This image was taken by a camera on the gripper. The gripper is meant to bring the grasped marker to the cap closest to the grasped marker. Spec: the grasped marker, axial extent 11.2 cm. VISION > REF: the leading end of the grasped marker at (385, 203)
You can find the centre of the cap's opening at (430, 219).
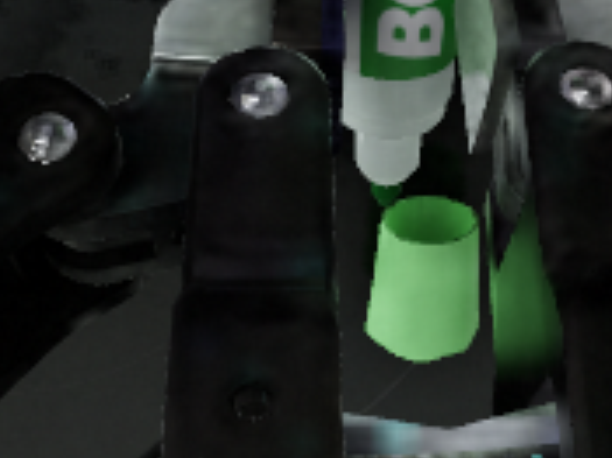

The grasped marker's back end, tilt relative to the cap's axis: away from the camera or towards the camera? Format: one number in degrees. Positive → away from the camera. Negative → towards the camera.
-10
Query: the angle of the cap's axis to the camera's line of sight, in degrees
56°
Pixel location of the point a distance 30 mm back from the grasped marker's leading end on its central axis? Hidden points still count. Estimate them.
(392, 44)
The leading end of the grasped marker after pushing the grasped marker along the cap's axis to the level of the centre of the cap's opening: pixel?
(383, 232)
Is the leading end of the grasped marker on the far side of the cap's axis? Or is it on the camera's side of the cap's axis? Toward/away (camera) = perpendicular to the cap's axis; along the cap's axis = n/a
Camera's side
